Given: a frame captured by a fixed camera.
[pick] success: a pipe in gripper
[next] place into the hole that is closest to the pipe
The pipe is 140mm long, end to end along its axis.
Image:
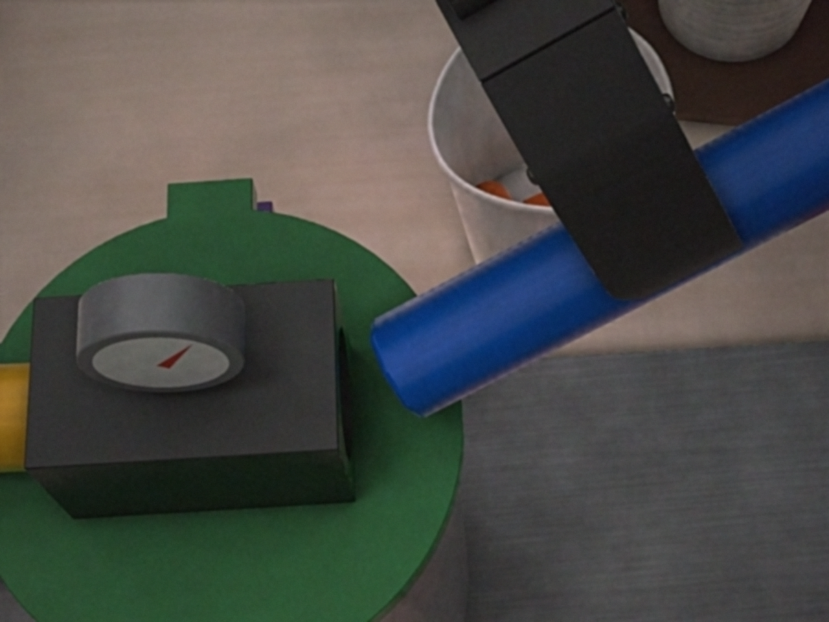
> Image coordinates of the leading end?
(393, 371)

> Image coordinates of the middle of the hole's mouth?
(344, 394)

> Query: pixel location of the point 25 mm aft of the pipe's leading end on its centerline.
(495, 317)

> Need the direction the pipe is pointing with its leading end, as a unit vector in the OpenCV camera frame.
[-0.87, 0.46, 0.19]

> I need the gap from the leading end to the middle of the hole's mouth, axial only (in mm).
11.0

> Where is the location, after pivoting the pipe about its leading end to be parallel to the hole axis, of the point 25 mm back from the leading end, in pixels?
(509, 363)

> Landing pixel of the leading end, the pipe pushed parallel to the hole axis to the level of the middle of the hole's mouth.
(343, 374)

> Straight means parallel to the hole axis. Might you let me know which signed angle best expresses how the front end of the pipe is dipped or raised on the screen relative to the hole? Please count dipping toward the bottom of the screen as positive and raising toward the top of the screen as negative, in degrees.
+23°

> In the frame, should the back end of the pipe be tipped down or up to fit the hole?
down

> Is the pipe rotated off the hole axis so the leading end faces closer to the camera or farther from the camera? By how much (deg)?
10° farther

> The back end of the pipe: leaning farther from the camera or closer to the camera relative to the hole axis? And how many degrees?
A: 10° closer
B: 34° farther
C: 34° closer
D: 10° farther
A

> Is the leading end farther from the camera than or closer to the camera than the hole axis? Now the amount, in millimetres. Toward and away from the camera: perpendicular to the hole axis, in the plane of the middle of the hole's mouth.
Unclear from this view: probably between 4.0 mm closer and 7.0 mm farther. I'd look again from closer, or from another side.
